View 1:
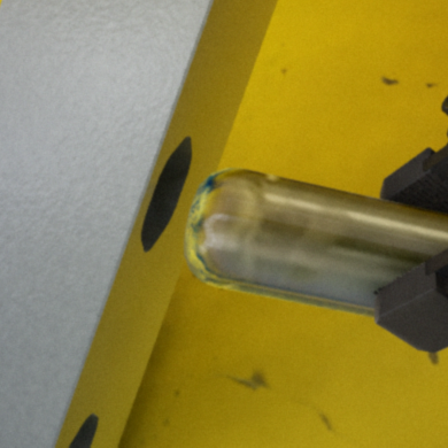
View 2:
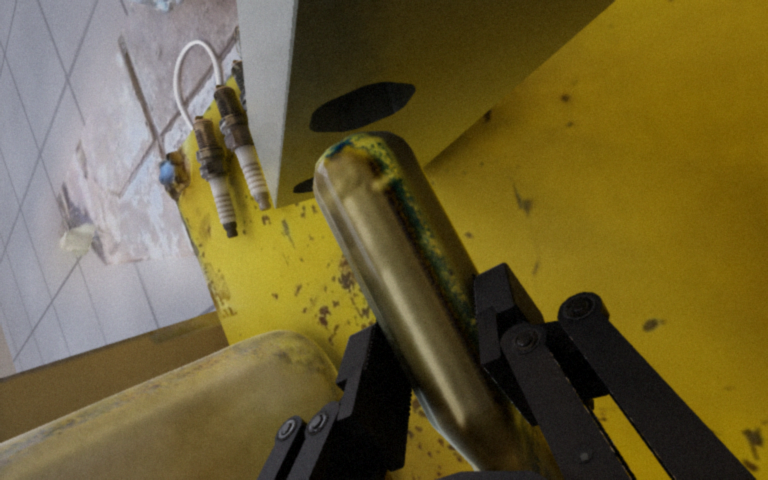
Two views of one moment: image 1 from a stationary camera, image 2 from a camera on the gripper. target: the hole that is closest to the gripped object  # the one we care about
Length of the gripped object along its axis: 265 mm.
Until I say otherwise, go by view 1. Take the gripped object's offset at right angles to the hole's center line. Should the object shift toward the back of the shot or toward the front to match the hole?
Toward the back

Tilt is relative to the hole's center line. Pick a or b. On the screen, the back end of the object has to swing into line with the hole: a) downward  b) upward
a

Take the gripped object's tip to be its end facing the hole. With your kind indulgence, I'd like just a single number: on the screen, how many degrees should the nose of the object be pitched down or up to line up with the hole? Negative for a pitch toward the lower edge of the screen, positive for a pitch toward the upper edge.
+8°

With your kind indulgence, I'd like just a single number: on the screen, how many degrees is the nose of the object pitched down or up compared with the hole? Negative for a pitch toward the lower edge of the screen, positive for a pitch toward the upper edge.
-8°

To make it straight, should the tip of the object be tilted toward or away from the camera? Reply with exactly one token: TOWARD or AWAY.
AWAY

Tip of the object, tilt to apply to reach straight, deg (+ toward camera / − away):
-6°

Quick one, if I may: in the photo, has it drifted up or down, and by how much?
Down, 3.7 mm

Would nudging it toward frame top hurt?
No

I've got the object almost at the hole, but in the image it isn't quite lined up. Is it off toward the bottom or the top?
bottom
